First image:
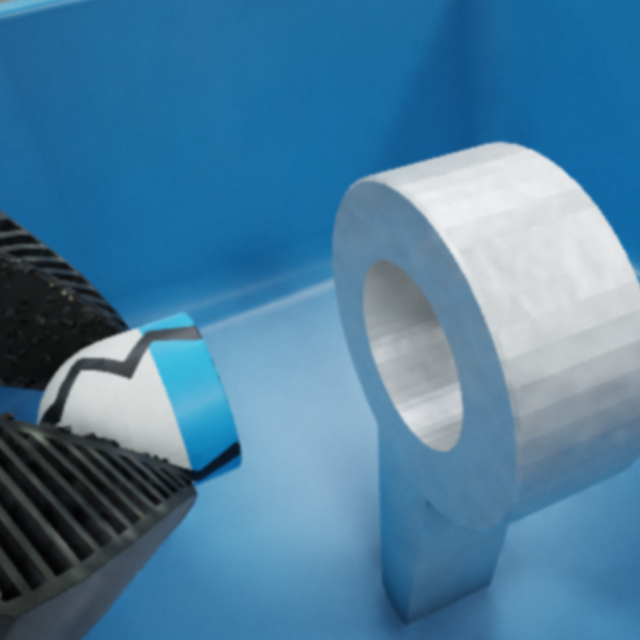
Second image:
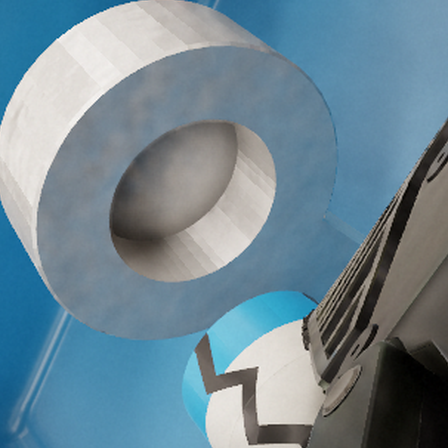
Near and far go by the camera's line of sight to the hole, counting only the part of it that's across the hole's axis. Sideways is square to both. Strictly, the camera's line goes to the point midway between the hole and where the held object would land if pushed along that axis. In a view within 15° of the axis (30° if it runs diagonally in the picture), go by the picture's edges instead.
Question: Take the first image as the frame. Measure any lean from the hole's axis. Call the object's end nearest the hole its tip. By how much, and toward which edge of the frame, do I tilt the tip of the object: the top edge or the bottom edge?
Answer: 2° toward the bottom edge
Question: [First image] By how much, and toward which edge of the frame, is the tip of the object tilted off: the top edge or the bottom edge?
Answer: 2° toward the top edge
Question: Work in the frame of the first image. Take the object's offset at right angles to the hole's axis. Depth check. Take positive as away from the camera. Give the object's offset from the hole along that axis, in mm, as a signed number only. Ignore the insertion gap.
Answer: +11
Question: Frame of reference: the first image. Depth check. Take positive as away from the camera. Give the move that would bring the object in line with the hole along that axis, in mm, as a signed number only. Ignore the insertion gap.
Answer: -11
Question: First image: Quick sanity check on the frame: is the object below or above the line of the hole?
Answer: Above
